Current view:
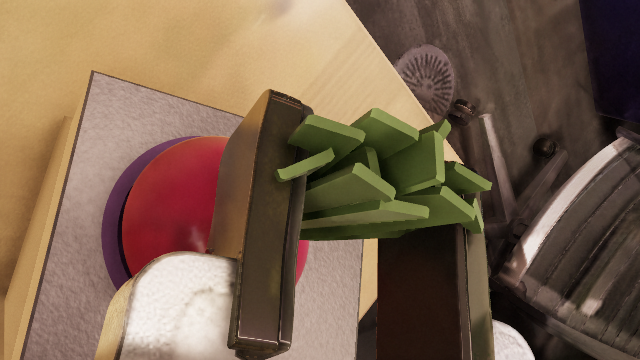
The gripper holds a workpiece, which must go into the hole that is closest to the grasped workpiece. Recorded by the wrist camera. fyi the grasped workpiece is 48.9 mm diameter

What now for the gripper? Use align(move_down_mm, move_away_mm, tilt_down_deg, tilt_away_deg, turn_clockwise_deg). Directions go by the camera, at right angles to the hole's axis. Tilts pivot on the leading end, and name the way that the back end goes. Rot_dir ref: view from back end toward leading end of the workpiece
align(-0.6, 3.2, 0, 0, 0)
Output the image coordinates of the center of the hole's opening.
[209, 233]
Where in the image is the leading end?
[222, 230]
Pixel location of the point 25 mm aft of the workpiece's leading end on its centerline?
[264, 215]
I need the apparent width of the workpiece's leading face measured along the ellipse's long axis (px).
194 px
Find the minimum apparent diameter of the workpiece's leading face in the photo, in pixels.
185 px
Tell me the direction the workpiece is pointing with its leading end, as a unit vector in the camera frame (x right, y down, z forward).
[-0.50, 0.21, 0.84]
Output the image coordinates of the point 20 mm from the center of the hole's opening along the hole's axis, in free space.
[236, 222]
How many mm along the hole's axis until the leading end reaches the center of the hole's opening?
17.9 mm
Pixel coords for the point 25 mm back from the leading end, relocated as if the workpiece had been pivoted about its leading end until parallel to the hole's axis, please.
[264, 214]
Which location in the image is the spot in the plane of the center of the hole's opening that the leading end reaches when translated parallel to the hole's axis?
[200, 239]
